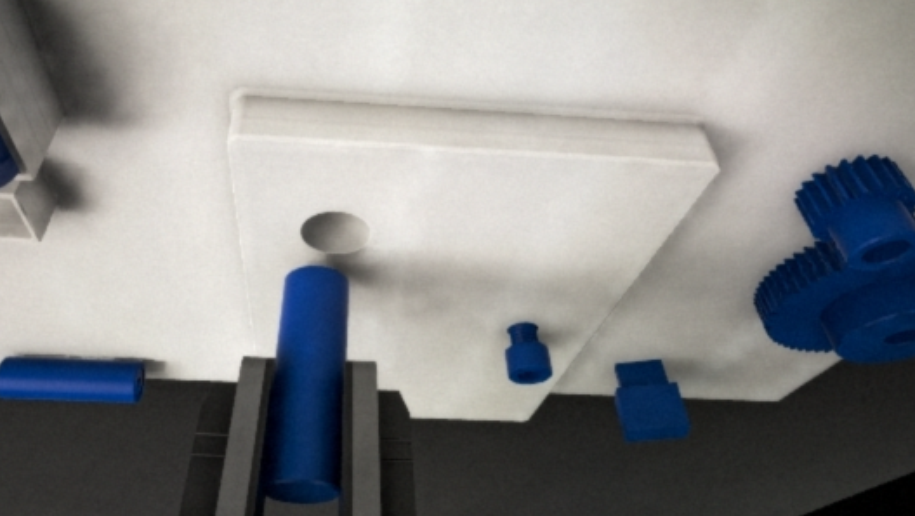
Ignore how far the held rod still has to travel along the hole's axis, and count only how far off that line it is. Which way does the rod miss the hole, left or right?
left
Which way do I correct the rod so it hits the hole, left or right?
right
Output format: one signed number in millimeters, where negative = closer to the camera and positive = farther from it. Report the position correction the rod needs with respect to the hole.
-10.3
